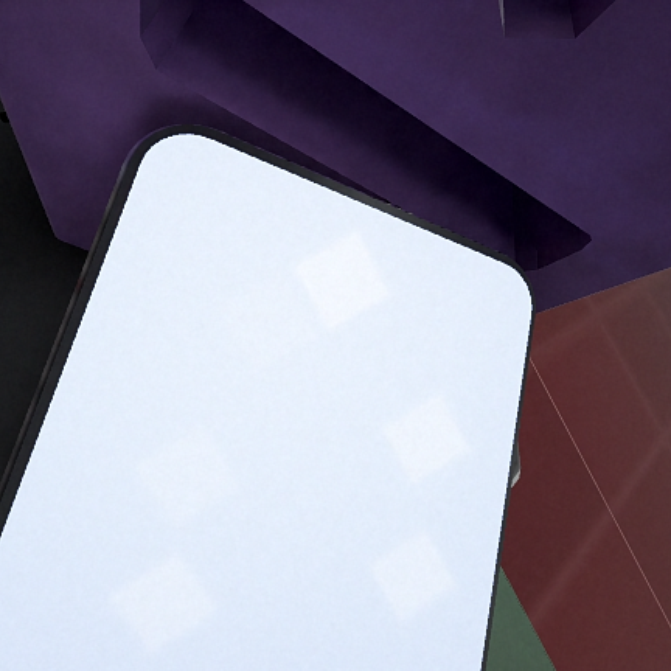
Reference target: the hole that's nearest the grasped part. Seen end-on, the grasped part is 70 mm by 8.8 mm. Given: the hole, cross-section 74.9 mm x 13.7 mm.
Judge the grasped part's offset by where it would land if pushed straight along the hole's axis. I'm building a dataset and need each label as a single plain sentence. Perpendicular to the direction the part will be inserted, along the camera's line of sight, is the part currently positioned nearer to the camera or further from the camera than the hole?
It is positioned further from the camera.
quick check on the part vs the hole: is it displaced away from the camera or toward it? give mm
away from the camera, 6.5 mm
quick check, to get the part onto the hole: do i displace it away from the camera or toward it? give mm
toward the camera, 6.5 mm
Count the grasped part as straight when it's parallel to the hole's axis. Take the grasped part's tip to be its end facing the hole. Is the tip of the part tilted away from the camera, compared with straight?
No
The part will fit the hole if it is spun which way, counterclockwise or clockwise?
clockwise
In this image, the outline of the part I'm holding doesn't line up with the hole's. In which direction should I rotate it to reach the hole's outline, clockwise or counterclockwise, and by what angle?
Clockwise, 5°.
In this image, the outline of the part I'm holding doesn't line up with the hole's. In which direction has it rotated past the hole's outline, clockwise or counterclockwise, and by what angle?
Counterclockwise, 5°.
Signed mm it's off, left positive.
3.2 mm
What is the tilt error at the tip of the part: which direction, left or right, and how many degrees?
Right, 4°
